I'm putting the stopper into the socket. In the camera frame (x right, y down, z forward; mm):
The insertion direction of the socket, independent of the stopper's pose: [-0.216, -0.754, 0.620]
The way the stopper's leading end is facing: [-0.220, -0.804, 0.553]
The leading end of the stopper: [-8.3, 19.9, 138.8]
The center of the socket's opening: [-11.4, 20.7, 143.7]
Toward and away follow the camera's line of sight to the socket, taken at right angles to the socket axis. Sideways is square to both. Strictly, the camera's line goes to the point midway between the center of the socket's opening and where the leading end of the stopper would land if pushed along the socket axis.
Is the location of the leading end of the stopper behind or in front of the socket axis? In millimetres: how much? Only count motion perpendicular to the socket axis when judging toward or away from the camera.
4.2 mm in front
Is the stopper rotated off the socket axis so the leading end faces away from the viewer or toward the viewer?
Toward
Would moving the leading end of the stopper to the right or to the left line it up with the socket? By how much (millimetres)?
2.7 mm left
